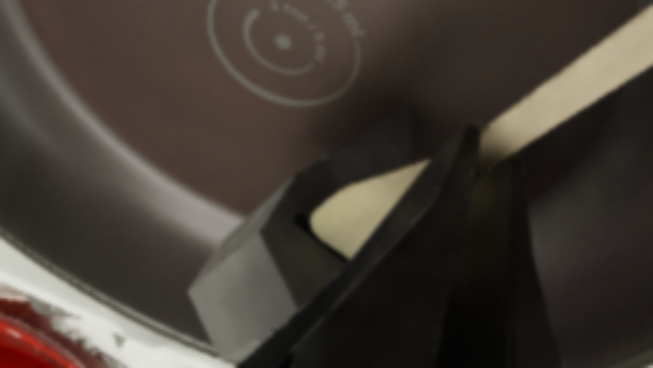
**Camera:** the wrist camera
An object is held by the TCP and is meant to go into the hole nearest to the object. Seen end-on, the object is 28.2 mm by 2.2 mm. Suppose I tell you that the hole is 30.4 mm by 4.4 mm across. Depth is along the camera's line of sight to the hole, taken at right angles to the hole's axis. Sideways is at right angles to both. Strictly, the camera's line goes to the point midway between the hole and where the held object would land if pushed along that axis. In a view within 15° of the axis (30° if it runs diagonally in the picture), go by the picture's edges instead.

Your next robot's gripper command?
Twist the object 7° clockwise, as seen from its rear end. Then guide it straight in.

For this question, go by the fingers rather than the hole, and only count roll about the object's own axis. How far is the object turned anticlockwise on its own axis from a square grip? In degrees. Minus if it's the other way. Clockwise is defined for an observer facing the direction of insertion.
-1
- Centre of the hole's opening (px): (335, 248)
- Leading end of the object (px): (338, 249)
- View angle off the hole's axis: 40°
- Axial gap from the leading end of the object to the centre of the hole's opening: 0.9 mm
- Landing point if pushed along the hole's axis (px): (337, 250)
